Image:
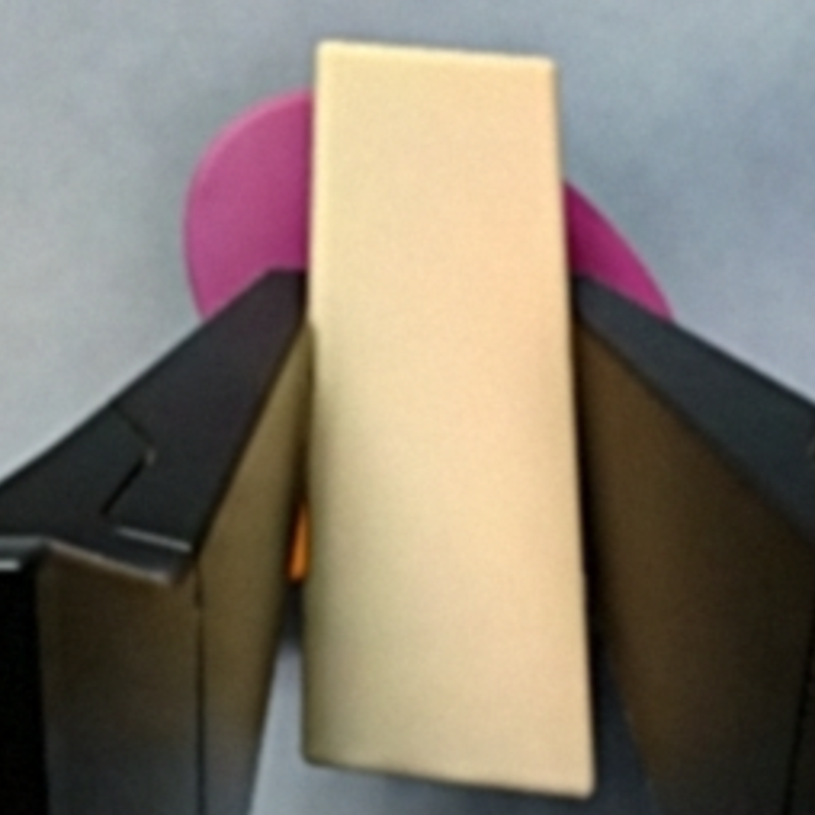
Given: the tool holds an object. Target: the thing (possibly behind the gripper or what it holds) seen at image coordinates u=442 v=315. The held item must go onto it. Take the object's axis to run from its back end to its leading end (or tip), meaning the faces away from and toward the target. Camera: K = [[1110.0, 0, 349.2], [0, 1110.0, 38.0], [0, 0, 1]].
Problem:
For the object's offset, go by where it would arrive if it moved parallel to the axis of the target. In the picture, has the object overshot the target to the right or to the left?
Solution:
It has overshot to the left.
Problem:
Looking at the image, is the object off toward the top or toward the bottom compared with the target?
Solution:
It's off toward the bottom of the image.
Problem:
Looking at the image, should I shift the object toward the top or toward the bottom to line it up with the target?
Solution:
Shift it toward the top of the image.
